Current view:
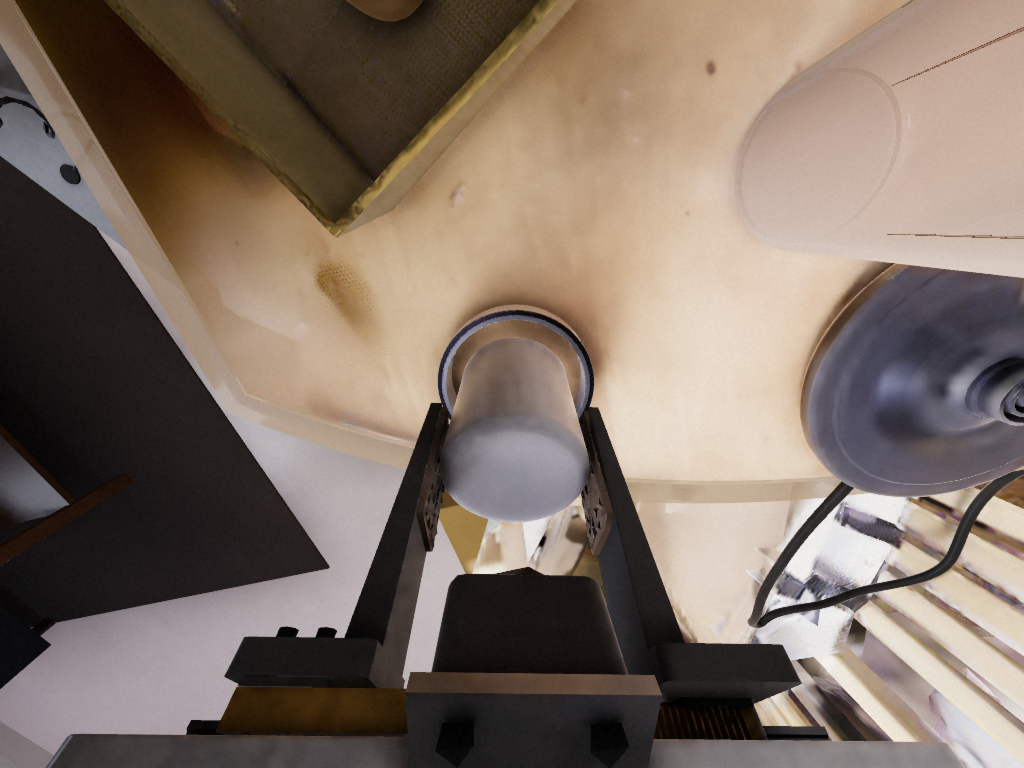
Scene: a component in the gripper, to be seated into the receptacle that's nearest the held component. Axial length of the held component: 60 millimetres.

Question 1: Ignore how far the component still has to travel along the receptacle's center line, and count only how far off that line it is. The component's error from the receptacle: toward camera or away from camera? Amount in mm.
Toward camera, 6.0 mm.
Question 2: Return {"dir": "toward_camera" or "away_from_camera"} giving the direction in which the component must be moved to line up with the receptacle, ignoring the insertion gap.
{"dir": "away_from_camera"}
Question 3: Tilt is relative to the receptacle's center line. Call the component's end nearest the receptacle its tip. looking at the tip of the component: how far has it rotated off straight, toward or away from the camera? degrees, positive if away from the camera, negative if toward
-10°
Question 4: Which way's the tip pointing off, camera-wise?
Toward the camera.
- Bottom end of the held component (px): [514, 383]
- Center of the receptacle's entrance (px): [515, 388]
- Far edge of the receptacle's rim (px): [512, 447]
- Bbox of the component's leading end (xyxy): [462, 336, 566, 423]
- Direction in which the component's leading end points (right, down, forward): [0.01, -0.55, 0.84]
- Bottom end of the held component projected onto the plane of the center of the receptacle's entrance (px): [514, 377]
